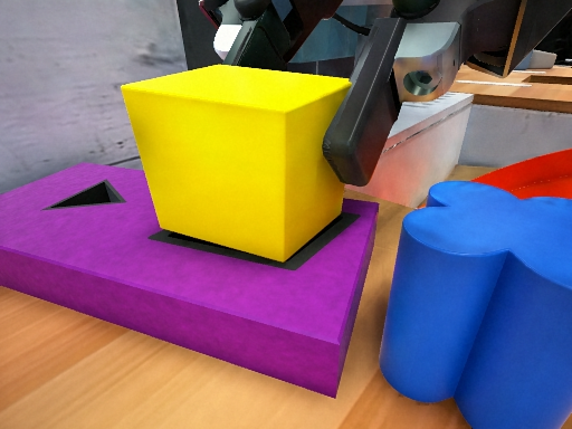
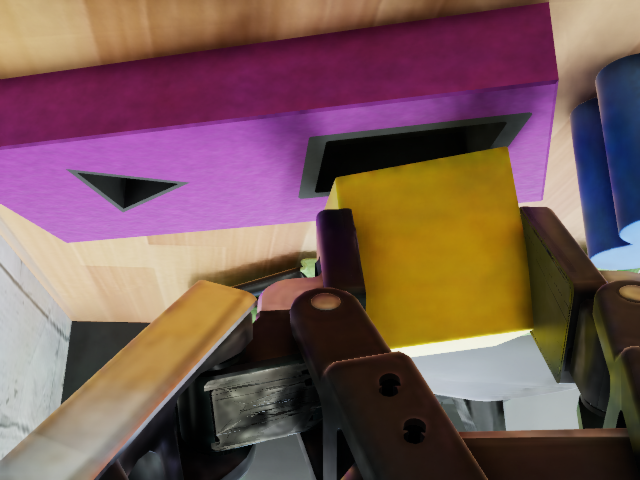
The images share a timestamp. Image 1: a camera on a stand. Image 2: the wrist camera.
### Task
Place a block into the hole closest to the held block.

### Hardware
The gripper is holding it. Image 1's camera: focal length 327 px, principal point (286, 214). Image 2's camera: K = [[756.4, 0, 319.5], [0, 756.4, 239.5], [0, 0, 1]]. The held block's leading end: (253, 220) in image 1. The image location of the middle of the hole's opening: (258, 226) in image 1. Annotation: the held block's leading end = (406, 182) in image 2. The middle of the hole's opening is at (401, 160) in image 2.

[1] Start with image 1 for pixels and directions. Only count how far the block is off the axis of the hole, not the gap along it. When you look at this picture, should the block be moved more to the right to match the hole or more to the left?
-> right
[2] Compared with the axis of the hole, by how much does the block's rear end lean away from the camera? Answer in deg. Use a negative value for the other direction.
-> -7
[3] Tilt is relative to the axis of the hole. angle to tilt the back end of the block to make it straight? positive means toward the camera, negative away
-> -7°
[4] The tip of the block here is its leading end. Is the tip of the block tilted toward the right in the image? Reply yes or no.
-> no
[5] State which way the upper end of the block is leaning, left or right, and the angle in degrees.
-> Right, 2 degrees
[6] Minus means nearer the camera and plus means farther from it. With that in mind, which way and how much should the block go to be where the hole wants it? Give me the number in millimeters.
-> +3.5 mm
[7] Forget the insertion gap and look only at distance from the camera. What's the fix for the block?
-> Move it away from the camera.
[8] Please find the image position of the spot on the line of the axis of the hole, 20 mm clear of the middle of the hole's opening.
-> (253, 167)
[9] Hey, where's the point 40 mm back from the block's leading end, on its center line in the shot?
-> (246, 84)
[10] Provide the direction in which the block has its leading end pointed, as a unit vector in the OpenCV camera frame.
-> [-0.02, 0.80, 0.60]
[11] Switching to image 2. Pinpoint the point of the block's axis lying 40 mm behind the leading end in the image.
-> (431, 347)
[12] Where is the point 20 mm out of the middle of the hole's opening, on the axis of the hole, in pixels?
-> (405, 239)
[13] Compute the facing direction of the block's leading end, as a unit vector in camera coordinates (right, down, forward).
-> [-0.11, -0.96, 0.25]
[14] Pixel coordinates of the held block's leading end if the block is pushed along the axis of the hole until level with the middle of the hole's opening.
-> (405, 166)
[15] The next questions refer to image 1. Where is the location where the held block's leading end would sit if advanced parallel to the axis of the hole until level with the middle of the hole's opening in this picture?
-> (254, 232)
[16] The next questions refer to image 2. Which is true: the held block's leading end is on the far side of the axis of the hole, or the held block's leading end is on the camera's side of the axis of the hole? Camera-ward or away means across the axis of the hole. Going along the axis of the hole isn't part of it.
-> Far side
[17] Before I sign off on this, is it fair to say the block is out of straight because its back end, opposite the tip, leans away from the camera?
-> Yes
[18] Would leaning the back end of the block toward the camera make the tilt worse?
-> No
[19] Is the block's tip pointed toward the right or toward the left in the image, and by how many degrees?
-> Toward the left, 5°
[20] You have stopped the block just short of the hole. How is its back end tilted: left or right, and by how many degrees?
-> Right, 5°
